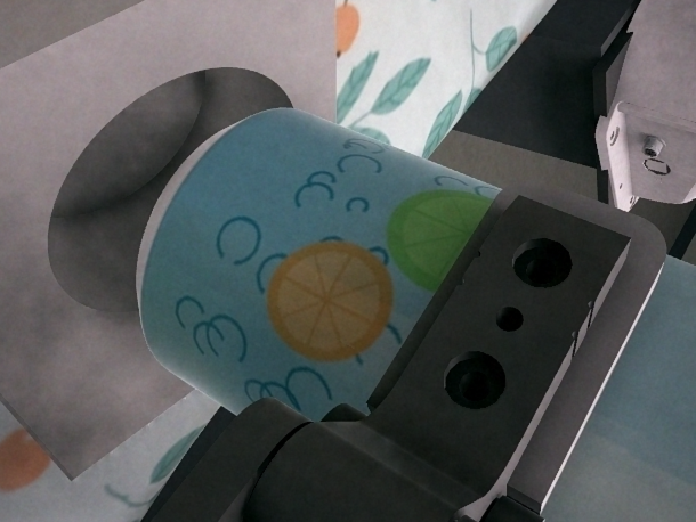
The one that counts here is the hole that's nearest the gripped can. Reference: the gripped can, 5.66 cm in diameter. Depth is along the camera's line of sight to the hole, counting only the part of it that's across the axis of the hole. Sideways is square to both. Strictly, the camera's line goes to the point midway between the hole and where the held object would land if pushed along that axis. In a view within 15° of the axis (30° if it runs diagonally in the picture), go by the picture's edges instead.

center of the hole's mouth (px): [186, 199]
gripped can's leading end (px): [225, 233]
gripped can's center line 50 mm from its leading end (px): [444, 346]
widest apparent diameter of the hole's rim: 297 px
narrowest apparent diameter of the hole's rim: 185 px
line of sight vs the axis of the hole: 52 degrees
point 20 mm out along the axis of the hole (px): [246, 258]
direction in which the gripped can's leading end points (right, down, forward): [-0.81, -0.40, 0.43]
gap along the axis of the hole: 10.6 mm
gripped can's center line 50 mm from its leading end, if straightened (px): [401, 407]
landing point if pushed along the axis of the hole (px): [194, 203]
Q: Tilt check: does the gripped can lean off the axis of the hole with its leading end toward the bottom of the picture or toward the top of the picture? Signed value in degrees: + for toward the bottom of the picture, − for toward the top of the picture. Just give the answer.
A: 14
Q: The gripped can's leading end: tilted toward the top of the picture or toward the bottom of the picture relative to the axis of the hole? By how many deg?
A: down, 14 degrees
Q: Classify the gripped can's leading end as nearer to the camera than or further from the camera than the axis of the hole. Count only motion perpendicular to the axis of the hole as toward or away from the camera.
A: further
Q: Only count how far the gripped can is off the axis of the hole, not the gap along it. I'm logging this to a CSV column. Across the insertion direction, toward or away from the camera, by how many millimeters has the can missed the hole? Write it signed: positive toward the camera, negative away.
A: -2.8
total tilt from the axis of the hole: 14 degrees
